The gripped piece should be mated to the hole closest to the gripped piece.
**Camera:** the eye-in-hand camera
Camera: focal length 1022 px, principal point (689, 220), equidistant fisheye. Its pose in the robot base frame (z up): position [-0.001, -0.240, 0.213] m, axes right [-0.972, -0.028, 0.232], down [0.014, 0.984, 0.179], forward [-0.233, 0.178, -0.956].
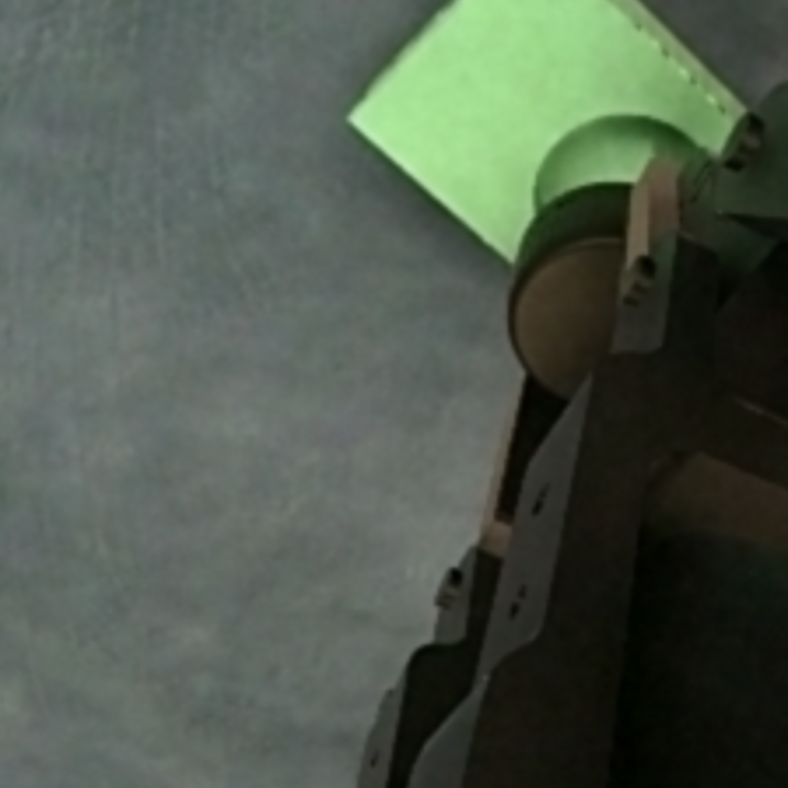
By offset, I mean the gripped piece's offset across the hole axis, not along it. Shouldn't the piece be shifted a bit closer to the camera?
Yes

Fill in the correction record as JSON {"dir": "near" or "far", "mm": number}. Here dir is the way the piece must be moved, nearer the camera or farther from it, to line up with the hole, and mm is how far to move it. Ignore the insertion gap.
{"dir": "near", "mm": 1.6}

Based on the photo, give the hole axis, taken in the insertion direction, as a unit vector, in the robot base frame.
[-0.15, -0.26, -0.95]

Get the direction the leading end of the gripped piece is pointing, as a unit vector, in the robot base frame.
[-0.17, -0.26, -0.95]

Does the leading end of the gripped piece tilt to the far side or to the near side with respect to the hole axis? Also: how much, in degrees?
0.2° to the near side

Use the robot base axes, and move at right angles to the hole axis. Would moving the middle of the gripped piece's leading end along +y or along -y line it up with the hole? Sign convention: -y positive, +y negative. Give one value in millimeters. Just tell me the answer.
1.6

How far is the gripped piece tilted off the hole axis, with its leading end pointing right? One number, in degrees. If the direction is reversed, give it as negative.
1.0

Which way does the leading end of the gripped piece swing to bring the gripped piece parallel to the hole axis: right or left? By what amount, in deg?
1.0° left

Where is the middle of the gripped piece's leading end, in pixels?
(613, 269)

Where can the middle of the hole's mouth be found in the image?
(625, 201)

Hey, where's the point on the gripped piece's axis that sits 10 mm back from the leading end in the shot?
(612, 304)

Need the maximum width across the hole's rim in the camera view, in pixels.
186

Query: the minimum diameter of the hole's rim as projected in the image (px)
168

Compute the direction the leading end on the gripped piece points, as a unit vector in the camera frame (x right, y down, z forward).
[-0.05, -0.43, 0.90]

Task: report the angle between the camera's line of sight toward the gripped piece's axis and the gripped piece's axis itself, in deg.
28.5

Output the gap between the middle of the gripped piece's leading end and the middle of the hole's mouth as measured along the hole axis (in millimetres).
20.9

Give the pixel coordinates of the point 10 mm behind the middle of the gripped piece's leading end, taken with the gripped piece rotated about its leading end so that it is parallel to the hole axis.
(613, 303)

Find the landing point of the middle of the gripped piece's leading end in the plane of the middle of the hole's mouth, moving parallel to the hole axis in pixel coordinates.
(613, 210)

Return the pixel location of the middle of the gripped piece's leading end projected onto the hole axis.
(627, 260)
